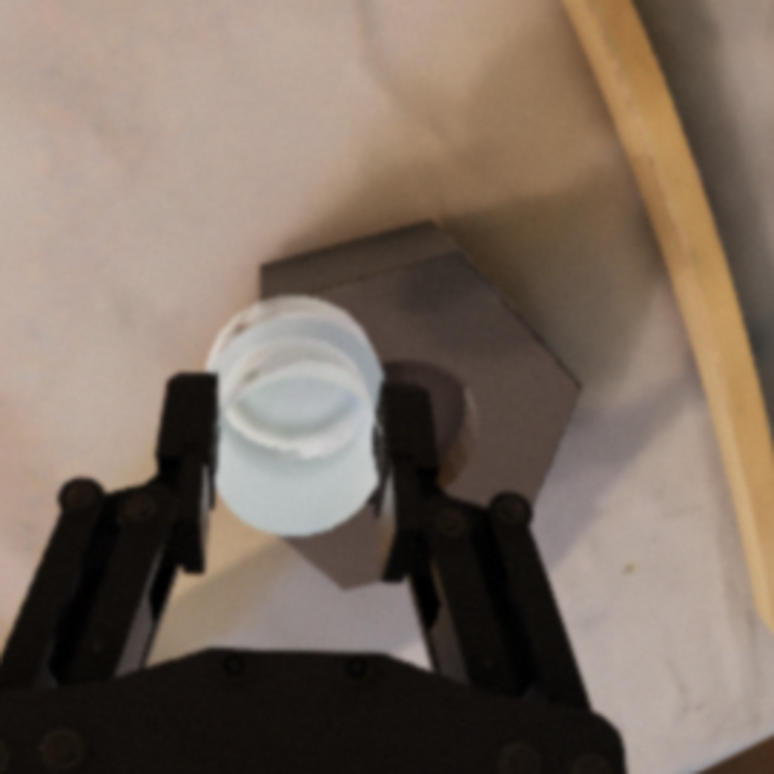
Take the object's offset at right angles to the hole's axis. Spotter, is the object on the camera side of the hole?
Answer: Yes
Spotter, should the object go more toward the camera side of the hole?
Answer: No
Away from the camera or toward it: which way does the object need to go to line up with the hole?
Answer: away
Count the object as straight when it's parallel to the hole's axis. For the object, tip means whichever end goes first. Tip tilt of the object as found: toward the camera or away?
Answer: As found, the tip is tilted 3° away from the camera.
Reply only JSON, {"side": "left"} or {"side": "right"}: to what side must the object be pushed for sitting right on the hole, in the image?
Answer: {"side": "right"}
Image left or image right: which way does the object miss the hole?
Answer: Image left
